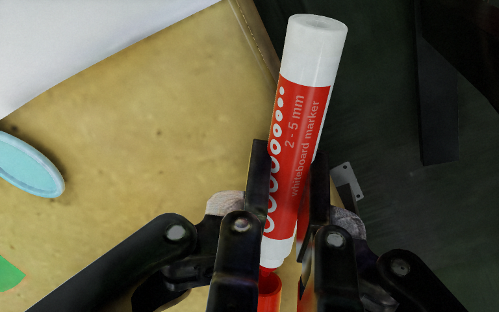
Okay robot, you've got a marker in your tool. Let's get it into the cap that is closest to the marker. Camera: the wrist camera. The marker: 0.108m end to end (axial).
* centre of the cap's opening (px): (262, 282)
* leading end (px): (265, 274)
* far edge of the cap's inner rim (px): (264, 271)
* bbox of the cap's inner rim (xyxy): [246, 270, 278, 294]
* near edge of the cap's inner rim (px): (261, 294)
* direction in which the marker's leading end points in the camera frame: [-0.13, 0.85, 0.51]
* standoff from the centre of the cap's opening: 3 mm
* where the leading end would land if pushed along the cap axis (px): (264, 278)
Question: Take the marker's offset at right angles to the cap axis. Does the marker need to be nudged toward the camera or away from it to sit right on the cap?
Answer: Toward it
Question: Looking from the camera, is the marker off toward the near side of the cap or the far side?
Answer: Far side
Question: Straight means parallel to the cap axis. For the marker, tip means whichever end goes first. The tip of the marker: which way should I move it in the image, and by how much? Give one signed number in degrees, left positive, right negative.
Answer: -4°
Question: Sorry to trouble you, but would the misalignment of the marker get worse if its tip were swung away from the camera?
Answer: Yes
